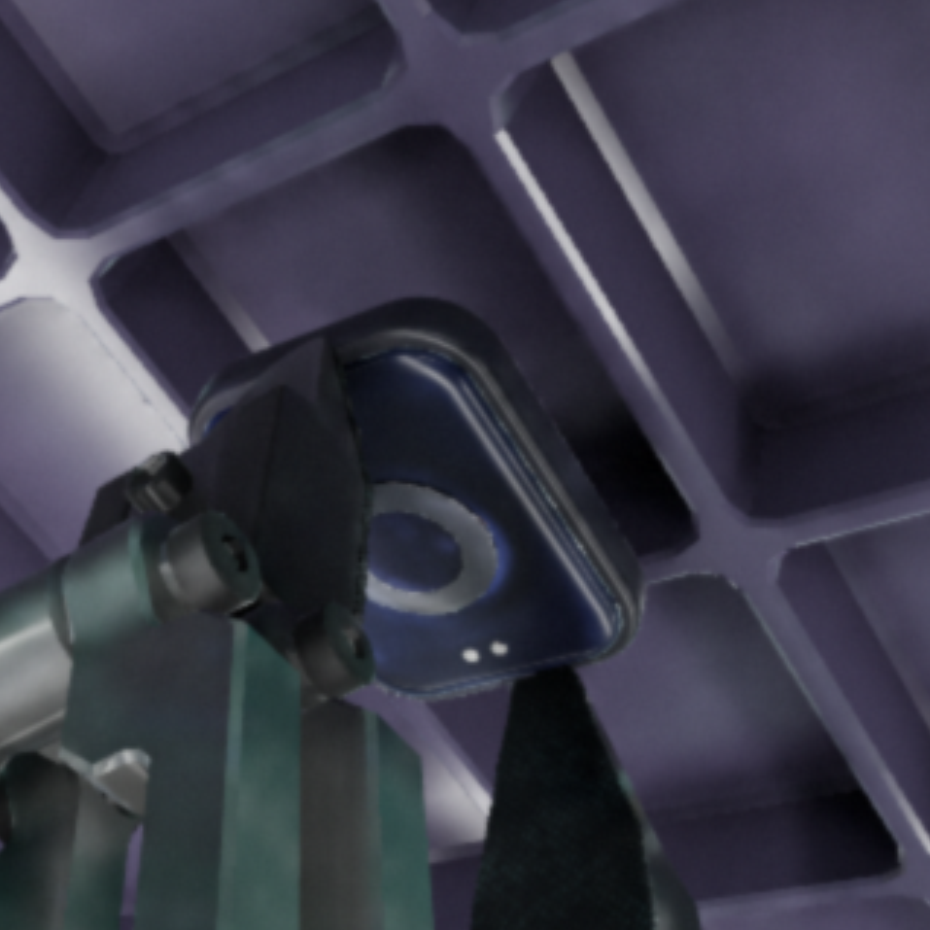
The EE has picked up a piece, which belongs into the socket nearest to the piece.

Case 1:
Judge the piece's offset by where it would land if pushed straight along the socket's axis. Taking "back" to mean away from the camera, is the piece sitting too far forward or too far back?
too far forward
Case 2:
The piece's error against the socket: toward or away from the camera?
Toward
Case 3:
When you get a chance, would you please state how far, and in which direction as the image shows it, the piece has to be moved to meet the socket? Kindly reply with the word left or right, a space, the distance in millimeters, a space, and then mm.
left 7.3 mm
